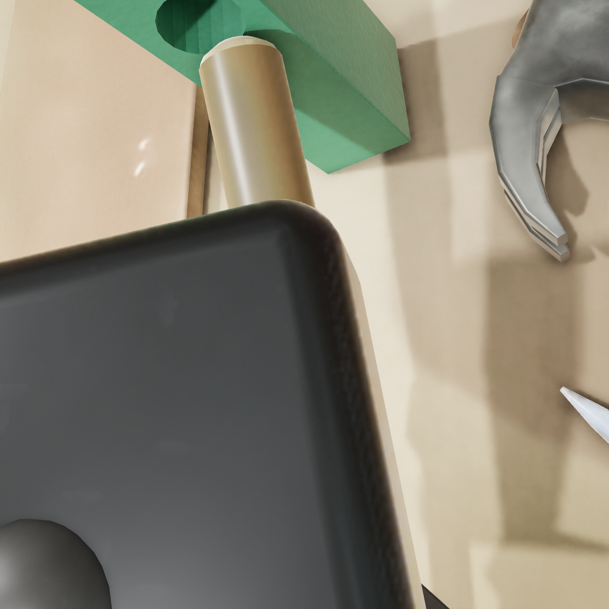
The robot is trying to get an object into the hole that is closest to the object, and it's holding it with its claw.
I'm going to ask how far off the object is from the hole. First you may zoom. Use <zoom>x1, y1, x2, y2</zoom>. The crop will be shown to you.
<zoom>80, 0, 340, 260</zoom>
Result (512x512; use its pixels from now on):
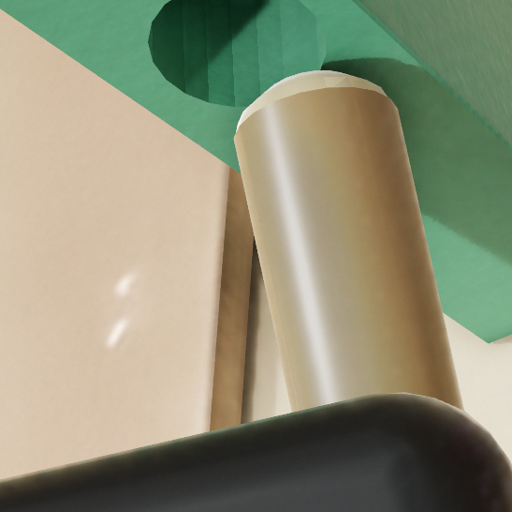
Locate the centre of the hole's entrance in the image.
(238, 48)
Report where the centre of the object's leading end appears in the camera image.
(308, 91)
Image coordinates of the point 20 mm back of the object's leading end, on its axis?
(338, 230)
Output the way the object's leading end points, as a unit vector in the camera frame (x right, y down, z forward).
[-0.21, -0.97, 0.06]
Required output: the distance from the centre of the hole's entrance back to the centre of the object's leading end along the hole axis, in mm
3.0
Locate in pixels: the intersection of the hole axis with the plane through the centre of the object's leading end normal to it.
(239, 66)
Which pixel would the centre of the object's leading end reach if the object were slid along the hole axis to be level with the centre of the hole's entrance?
(306, 73)
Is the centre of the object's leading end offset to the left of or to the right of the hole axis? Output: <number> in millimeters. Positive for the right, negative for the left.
+9.1
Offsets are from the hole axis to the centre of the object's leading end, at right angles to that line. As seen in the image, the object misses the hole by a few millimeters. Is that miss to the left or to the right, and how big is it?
To the right, 9.1 mm
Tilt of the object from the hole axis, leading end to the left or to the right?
Left
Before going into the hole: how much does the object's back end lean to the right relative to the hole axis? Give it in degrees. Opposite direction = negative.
+8.6
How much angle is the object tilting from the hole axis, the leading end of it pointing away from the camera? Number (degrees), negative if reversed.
-12.8
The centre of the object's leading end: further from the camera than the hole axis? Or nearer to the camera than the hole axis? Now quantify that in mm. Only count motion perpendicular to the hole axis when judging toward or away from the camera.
5.0 mm further
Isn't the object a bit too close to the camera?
No
